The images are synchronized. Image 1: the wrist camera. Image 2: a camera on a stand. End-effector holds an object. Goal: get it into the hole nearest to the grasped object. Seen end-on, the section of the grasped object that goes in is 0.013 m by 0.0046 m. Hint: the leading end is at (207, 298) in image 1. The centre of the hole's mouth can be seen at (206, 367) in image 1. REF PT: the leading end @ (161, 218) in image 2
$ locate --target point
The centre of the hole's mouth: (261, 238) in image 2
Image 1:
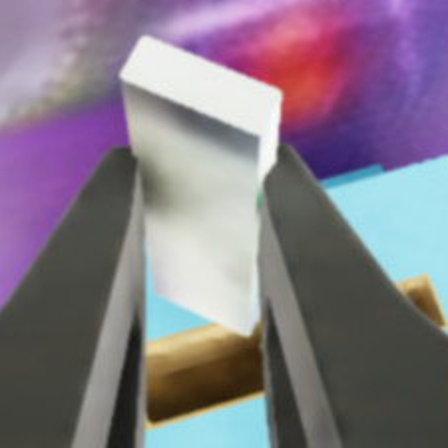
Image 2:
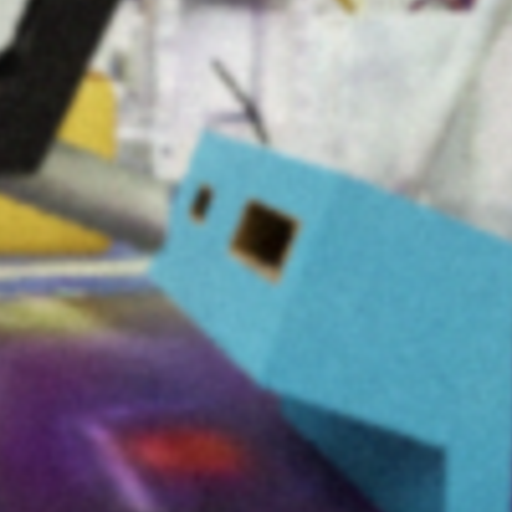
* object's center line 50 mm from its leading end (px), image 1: (202, 111)
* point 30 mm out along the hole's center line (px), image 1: (199, 291)
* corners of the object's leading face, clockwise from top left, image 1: (168, 259), (264, 303), (249, 337), (151, 292)
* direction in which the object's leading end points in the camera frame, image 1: [0.02, 0.56, 0.83]
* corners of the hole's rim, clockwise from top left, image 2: (249, 200), (297, 222), (275, 281), (230, 251)
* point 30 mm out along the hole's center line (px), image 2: (105, 177)
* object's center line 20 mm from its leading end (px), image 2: (54, 175)
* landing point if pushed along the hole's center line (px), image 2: (251, 252)
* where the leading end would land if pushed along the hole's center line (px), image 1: (211, 342)
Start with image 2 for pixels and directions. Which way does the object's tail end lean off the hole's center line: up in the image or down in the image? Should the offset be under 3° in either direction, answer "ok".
ok
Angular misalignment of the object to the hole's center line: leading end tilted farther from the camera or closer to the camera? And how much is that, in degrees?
closer, 1°
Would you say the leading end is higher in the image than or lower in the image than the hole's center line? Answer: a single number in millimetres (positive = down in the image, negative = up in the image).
2.9
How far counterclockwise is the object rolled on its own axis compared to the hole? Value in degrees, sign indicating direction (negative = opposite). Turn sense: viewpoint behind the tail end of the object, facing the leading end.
-41
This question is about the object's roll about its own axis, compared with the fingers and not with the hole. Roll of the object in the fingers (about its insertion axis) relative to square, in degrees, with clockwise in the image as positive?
27°
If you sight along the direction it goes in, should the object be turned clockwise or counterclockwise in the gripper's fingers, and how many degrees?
Counterclockwise, 27 degrees
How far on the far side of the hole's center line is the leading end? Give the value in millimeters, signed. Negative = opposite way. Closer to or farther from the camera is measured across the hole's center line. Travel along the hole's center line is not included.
1.8
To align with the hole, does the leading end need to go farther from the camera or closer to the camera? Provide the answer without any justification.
closer
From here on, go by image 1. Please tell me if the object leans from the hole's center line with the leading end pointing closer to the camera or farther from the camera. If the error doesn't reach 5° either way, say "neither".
neither
